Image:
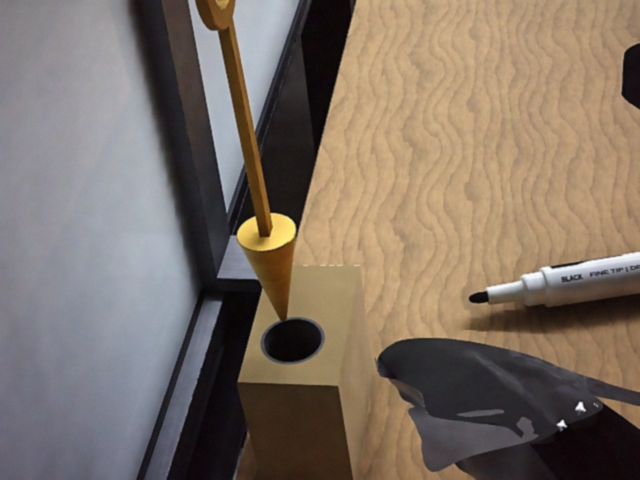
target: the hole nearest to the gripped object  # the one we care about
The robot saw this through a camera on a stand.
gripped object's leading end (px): (283, 319)
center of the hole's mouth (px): (292, 340)
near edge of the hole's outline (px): (296, 361)
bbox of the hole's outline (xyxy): [263, 319, 321, 362]
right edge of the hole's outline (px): (321, 334)
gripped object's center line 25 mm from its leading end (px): (271, 256)
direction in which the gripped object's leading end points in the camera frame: [0.12, 0.77, 0.63]
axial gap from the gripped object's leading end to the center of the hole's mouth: 7.7 mm
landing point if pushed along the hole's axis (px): (287, 337)

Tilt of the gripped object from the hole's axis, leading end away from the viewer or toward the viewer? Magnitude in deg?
2° toward

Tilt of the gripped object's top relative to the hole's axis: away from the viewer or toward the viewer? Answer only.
away
